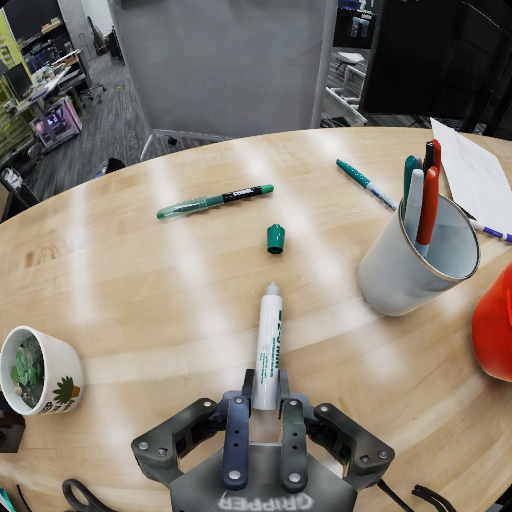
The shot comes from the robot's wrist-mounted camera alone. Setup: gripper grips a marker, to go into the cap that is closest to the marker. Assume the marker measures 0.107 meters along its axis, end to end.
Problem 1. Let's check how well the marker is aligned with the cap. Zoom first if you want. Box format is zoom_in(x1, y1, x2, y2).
zoom_in(210, 230, 330, 350)
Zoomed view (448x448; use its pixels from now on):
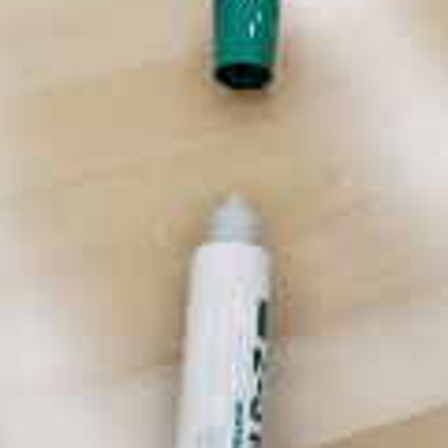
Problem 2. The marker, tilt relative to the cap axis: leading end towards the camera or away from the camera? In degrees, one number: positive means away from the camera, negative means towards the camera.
0
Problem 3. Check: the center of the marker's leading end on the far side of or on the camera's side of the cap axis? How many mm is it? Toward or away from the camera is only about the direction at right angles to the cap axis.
camera's side, 1.0 mm
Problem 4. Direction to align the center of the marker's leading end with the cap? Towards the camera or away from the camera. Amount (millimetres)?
away, 1.0 mm
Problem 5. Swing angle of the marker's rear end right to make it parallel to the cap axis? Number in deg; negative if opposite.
0
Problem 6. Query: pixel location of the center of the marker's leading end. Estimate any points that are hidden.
(235, 191)
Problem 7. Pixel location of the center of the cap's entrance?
(242, 76)
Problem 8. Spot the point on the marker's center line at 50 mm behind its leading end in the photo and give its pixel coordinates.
(222, 405)
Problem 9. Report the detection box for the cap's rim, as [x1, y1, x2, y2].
[215, 62, 270, 89]
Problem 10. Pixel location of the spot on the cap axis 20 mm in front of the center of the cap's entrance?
(239, 149)
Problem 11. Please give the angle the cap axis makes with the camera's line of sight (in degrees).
61°
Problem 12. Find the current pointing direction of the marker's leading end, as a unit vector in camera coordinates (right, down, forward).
[0.08, -0.88, 0.47]
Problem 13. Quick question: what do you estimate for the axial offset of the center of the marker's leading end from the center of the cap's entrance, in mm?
31.0 mm
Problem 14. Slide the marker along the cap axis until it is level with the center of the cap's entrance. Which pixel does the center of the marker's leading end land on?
(241, 74)
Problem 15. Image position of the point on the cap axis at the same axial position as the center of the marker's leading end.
(236, 192)
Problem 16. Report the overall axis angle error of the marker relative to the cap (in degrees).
0°
